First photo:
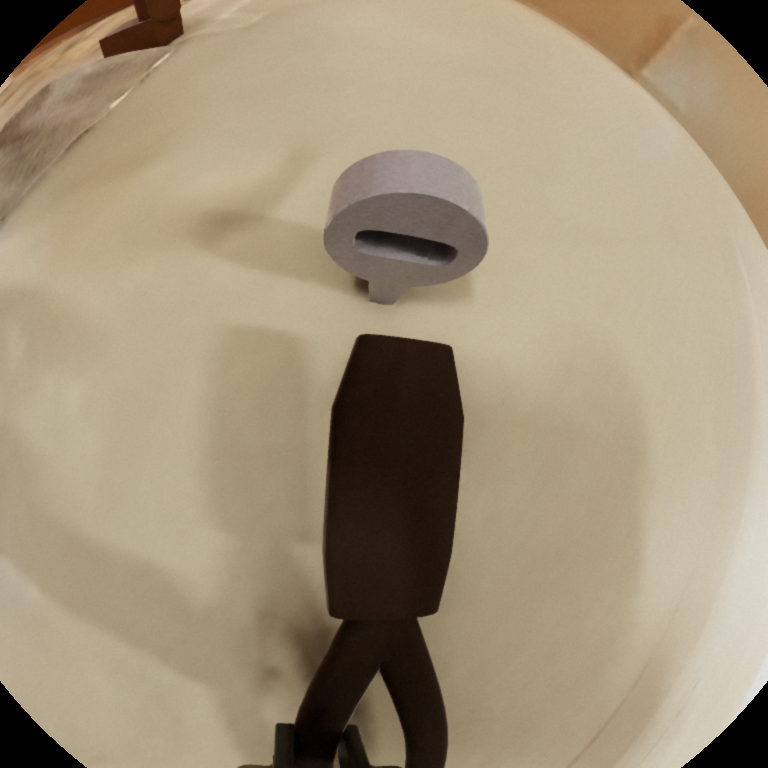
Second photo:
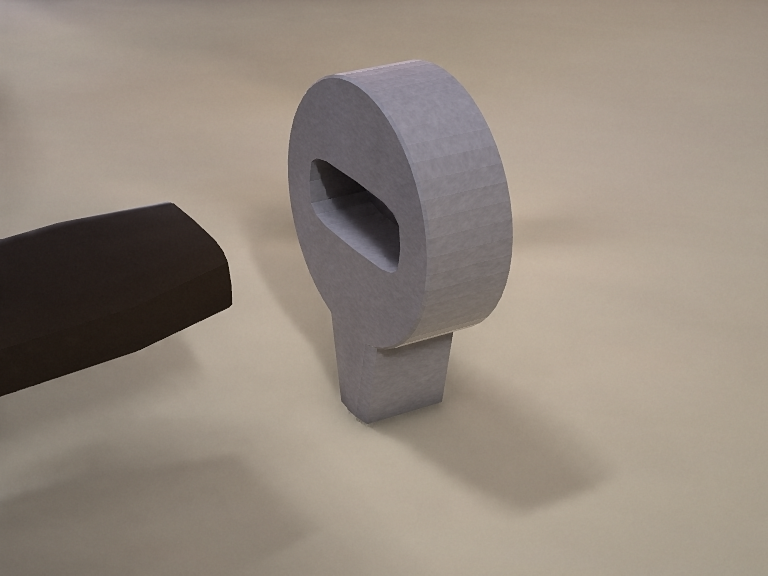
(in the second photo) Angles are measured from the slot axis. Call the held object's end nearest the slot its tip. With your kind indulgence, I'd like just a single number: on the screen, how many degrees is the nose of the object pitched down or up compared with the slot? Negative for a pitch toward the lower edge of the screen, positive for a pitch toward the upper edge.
+5°
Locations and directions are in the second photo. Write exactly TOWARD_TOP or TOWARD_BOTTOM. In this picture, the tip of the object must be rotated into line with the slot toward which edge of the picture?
TOWARD_BOTTOM
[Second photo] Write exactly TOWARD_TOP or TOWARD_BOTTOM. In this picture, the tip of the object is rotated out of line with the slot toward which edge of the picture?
TOWARD_TOP
